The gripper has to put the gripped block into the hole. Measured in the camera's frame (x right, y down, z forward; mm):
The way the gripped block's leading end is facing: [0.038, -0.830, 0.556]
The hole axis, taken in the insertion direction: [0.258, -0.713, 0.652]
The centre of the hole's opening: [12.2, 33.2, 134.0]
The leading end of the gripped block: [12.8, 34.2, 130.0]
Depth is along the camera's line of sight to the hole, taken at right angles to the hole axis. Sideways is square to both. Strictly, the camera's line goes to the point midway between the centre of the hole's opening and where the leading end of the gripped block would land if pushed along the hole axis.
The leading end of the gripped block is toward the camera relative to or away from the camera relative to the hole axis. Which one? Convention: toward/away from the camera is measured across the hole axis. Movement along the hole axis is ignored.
Toward
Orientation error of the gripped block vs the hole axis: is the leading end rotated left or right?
Left
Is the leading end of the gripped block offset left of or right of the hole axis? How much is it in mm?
Right, 1.4 mm
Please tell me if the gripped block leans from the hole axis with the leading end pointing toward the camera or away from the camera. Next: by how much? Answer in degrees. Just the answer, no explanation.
Toward, 8°
